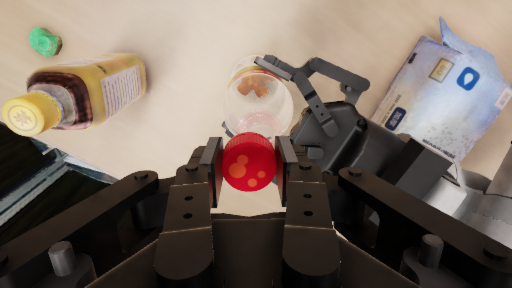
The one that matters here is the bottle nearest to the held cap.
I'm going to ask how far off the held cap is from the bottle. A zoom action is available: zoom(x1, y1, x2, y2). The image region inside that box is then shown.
zoom(190, 90, 290, 190)
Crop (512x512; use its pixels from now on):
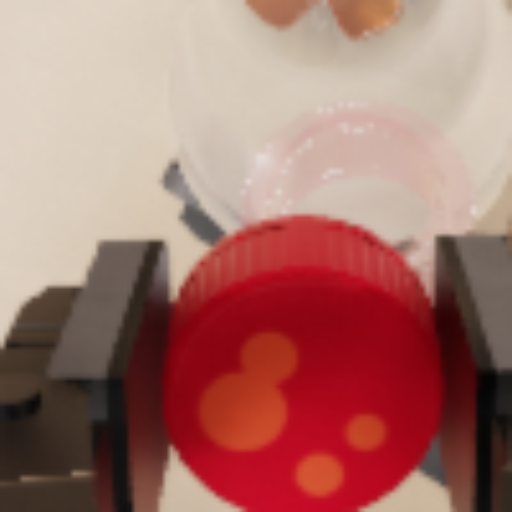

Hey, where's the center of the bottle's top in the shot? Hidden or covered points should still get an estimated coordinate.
(361, 254)

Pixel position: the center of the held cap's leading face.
(302, 339)

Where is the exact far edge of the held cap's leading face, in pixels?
(314, 456)

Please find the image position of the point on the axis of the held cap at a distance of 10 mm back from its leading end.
(303, 379)

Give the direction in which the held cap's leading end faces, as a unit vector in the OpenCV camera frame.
[-0.04, -0.37, 0.93]

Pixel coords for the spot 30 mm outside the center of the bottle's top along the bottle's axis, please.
(376, 352)

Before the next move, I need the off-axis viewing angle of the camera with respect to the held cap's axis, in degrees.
24

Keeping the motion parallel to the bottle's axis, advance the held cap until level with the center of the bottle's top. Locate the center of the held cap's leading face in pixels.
(298, 233)

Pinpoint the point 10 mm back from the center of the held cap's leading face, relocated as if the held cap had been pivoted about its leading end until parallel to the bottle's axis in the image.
(303, 380)

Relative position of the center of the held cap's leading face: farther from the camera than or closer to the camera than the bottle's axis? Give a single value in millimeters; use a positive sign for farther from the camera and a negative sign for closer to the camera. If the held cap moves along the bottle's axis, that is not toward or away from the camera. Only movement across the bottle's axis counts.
-3.8

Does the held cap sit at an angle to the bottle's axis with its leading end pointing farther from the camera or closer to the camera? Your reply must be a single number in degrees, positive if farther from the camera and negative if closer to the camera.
1

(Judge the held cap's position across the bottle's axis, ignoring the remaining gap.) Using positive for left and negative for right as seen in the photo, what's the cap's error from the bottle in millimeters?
+8.1 mm
